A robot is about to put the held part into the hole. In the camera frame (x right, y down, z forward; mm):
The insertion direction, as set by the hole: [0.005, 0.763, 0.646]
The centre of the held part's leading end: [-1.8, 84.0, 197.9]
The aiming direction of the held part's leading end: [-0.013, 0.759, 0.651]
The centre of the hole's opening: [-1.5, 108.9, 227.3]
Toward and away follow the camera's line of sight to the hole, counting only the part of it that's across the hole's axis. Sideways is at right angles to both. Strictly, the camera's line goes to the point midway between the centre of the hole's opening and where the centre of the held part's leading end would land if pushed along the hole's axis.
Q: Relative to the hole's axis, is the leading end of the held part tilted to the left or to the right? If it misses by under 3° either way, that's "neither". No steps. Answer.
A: neither

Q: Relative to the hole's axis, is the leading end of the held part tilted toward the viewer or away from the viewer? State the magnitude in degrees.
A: 0°

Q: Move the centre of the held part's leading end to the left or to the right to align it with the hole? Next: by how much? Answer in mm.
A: 0 mm

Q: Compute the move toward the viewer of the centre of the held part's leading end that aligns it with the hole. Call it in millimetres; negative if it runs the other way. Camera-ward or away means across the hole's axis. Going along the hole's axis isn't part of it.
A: -6
